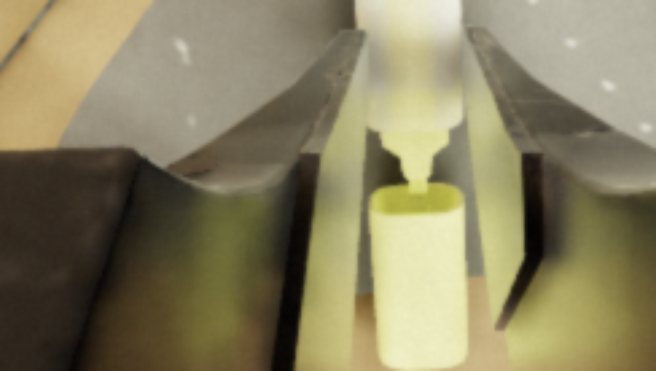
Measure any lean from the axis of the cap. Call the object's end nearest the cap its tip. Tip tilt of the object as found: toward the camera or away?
As found, the tip is tilted 13° away from the camera.
